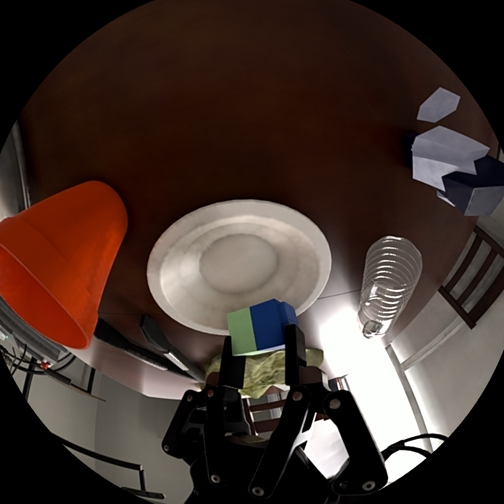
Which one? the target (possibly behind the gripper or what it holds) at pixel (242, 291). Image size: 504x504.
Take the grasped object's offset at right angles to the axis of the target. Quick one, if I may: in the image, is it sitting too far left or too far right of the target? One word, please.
right

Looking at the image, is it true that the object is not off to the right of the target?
No

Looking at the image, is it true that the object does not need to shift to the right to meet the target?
Yes

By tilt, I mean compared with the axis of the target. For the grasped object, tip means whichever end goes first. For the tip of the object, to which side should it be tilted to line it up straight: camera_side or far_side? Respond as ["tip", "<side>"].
["tip", "far_side"]

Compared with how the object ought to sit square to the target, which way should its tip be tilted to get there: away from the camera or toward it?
Away from the camera

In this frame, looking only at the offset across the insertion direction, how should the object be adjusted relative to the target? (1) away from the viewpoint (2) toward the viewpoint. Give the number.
2

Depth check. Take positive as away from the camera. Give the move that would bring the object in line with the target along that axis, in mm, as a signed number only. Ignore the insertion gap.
-15.2
